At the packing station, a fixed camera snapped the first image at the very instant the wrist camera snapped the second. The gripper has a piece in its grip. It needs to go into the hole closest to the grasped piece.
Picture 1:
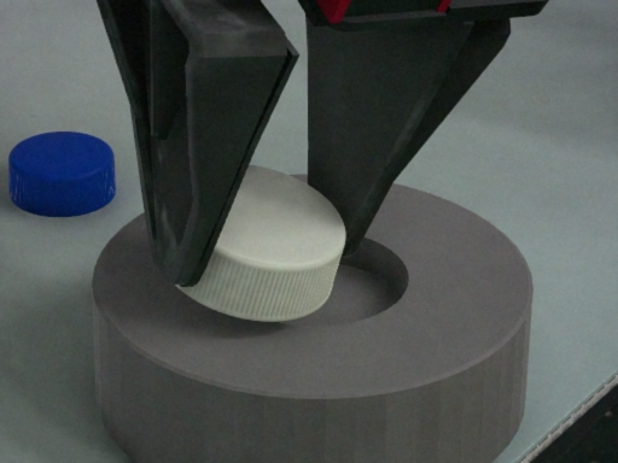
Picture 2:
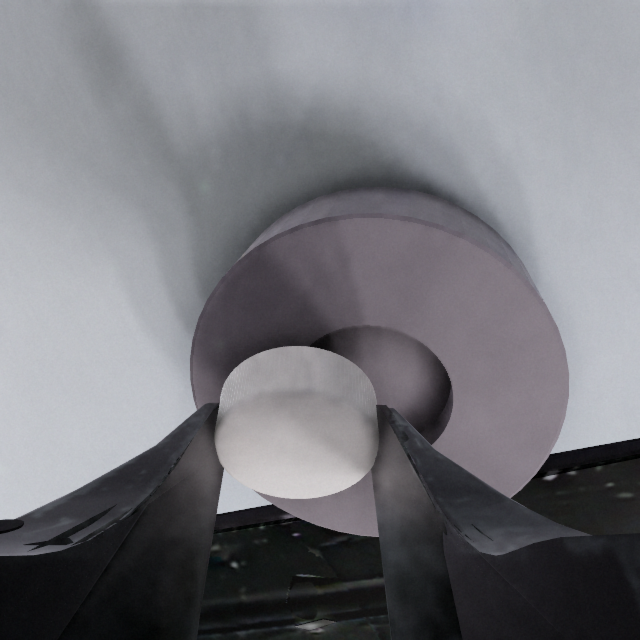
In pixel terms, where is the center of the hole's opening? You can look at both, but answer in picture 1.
(312, 275)
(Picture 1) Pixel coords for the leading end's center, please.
(244, 266)
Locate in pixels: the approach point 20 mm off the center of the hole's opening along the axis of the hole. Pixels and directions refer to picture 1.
(314, 203)
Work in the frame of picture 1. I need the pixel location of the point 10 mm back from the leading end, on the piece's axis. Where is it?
(254, 232)
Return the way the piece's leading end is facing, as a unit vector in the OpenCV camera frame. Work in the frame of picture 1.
[-0.25, 0.80, 0.55]
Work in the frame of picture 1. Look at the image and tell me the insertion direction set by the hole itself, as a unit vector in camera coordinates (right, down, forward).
[-0.01, 0.87, 0.49]
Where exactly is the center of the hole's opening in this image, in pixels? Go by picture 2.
(369, 399)
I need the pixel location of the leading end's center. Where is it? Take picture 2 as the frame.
(298, 405)
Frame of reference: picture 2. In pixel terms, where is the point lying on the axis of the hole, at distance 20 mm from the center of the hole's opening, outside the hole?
(363, 442)
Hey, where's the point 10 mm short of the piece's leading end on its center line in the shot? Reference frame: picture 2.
(297, 433)
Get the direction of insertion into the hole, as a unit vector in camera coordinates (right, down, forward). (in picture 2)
[0.15, -0.42, 0.89]
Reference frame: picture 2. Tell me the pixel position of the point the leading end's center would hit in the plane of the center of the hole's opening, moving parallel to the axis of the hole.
(303, 389)
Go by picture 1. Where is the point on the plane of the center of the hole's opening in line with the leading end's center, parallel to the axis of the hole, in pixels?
(244, 295)
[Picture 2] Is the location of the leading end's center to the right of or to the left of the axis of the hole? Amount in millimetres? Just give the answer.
18.9 mm left
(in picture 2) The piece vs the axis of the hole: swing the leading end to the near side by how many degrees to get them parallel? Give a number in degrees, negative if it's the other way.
-10
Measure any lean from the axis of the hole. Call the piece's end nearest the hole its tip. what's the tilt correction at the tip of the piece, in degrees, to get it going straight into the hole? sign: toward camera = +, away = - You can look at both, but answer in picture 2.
-10°
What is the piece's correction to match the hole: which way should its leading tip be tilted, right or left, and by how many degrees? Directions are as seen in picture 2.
Right, 10 degrees
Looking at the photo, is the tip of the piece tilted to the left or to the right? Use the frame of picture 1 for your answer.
To the left.
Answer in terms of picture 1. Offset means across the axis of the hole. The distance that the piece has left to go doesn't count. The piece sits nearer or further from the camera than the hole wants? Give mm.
Nearer, 9.5 mm.
